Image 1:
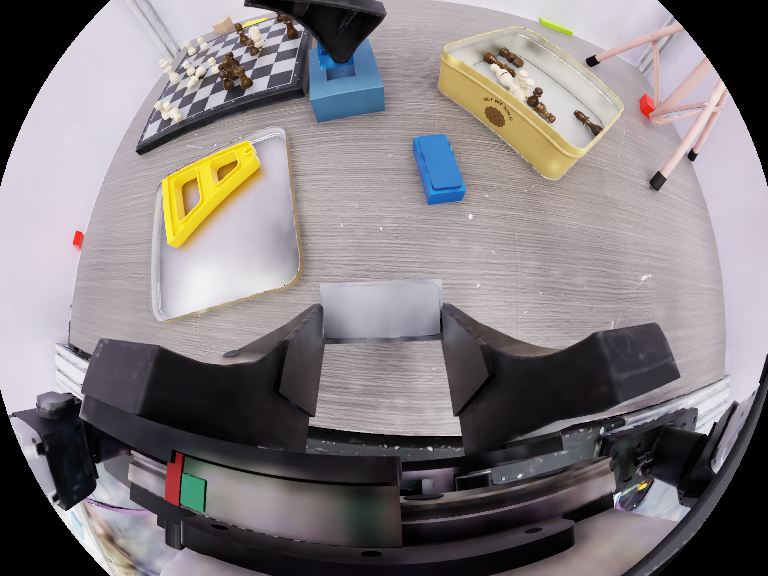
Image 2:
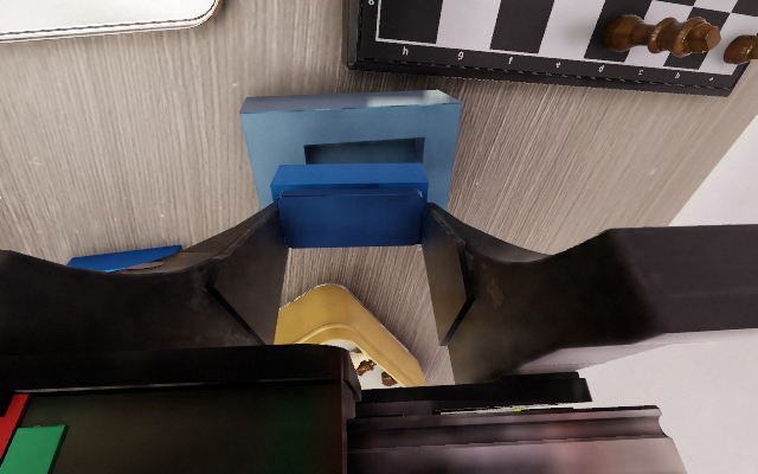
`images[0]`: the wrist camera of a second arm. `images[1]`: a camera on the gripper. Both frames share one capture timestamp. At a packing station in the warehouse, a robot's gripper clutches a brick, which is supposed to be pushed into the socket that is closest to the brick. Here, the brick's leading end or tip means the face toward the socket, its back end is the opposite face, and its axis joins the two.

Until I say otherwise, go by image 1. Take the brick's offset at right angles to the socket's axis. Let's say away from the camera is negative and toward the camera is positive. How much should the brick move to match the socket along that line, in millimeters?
-12.7 mm

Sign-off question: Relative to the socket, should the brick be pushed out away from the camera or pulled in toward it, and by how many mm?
Out away from the camera, 12.7 mm

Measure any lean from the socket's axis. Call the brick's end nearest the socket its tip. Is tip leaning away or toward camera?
away

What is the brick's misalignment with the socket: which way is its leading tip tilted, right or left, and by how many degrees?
Left, 2 degrees

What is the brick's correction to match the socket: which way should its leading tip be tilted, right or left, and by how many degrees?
Right, 2 degrees

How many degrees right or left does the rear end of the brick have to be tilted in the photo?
2° left.
